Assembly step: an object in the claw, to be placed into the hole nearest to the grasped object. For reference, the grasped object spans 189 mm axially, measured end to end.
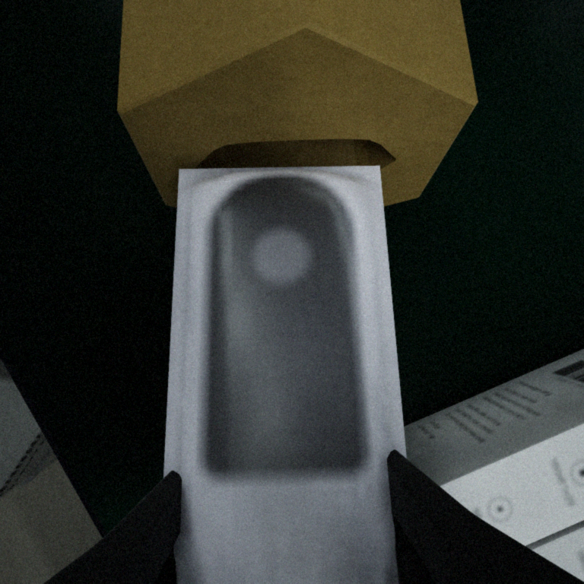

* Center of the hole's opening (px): (296, 163)
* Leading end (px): (279, 168)
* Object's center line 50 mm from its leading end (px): (283, 352)
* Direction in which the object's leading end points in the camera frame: [-0.03, -0.96, 0.29]
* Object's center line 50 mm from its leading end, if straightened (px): (288, 352)
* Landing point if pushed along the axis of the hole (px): (279, 155)
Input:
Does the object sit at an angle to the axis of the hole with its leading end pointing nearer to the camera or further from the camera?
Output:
Further
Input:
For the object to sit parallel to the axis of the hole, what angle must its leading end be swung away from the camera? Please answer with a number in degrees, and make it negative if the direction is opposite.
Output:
-2
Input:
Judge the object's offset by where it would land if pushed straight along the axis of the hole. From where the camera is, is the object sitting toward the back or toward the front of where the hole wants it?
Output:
front
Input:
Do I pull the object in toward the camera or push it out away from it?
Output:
Push it out away from the camera, 4.8 mm.
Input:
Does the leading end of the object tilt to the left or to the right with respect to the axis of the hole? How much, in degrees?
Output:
Right, 1°
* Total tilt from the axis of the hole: 2°
